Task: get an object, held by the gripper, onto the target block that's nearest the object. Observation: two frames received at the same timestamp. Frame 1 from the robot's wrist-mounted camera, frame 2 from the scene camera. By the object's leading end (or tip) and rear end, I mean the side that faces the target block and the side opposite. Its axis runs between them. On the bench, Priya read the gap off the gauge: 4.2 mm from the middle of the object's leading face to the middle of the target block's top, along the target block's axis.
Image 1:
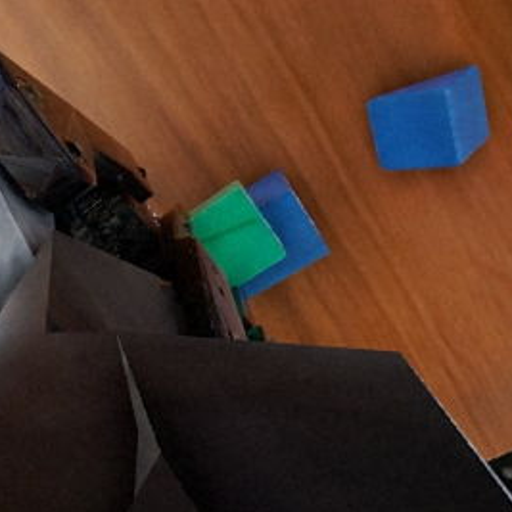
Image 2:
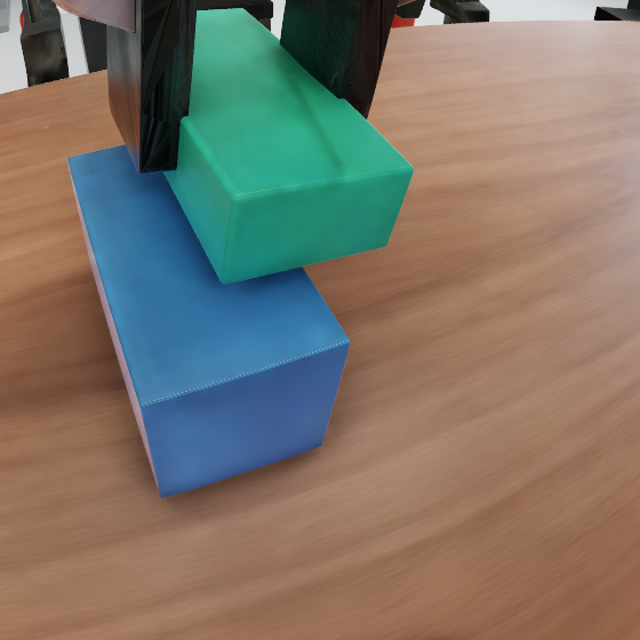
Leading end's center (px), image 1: (188, 258)
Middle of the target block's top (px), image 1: (239, 263)
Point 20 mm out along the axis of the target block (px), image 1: (243, 290)
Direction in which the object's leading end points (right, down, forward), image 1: [0.05, -0.27, 0.96]
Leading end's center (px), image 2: (231, 150)
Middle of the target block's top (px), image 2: (181, 229)
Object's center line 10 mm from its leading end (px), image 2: (236, 100)
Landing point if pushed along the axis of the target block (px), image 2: (231, 169)
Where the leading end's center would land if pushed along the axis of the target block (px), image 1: (189, 253)
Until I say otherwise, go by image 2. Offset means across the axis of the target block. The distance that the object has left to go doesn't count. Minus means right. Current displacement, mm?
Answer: -8.9 mm
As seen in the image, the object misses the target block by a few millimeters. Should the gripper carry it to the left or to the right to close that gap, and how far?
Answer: To the left, 8.9 mm
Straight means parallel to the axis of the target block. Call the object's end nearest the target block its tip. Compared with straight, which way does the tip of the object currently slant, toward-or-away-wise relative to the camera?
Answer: Away from the camera
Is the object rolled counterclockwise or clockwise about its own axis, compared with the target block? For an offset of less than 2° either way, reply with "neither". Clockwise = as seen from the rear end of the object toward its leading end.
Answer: neither
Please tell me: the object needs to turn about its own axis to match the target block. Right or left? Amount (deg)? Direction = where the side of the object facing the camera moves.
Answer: 1.3° left
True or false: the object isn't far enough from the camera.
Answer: False
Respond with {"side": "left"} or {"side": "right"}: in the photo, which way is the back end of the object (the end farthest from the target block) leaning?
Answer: {"side": "right"}
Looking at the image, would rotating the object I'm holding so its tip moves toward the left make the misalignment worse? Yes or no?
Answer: Yes
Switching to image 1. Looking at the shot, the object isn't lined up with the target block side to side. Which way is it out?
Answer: Left
